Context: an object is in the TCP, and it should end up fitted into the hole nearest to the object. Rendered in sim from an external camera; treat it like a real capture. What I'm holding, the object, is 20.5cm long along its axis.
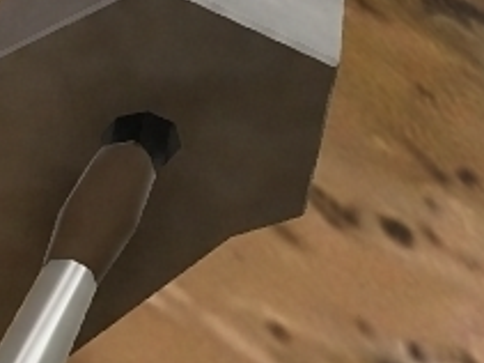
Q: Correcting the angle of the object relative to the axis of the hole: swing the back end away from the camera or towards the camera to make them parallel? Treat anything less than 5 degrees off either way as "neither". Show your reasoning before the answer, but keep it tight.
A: If it were straight, the object would be seen about 40° from end-on
It's seen about 41° from end-on
Its back end leans 41 - 40 = 1° away from the camera, so its leading end points towards the camera
=> neither
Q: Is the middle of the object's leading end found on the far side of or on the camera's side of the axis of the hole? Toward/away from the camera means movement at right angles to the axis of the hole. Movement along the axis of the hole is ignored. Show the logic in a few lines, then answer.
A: Leading end at (136, 140), hole at (140, 141)
Gap along the axis ≈ 2.7 mm
Pushed straight in, it lands at (140, 120)
Its miss has a component of 21.1 px towards the camera
Scale that way ≈ 8.82 px/mm
Offset = 21.1 / 8.82 = 2.4 mm
=> Camera's side
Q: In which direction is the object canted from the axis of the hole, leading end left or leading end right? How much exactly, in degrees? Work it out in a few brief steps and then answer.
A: Leading end at (136, 140)
20 mm back along its center line: (61, 294)
If it were straight, that would be at (102, 301)
The difference has a component of 42.0 px left
At about 13.17 px/mm, that's 42.0 / 13.17 = 3.2 mm
Its back end leans asin(3.2 / 20) = 9° that way, so its leading end points right
=> Right, 9 degrees
